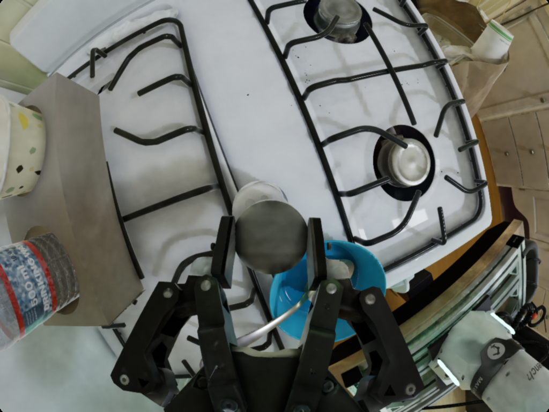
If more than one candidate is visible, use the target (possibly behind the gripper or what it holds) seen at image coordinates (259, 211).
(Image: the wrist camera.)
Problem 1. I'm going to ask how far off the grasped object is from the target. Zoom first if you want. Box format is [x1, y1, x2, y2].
[210, 150, 390, 330]
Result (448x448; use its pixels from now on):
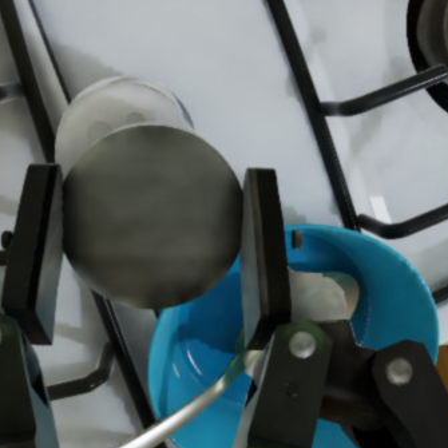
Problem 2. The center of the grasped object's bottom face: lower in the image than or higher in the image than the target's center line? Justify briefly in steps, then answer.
Leading end at (151, 209), target at (123, 153)
Gap along the axis ≈ 14.3 mm
Pushed straight on, it lands at (151, 197)
Its miss has a component of 44.4 px toward the bottom of the picture
Scale that way ≈ 3.55 px/mm
Offset = 44.4 / 3.55 = 12.5 mm
Answer: lower
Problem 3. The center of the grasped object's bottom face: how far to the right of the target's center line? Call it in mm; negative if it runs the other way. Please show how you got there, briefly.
Leading end at (151, 209), target at (123, 153)
Gap along the axis ≈ 14.3 mm
Pushed straight on, it lands at (151, 197)
Its miss has a component of 28.1 px right
Scale that way ≈ 3.6 px/mm
Offset = 28.1 / 3.6 = 7.8 mm
Answer: 7.8
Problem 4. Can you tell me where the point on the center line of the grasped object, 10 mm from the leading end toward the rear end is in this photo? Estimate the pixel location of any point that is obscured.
(151, 217)
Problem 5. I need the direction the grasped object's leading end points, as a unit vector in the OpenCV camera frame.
[-0.01, -0.09, 1.00]
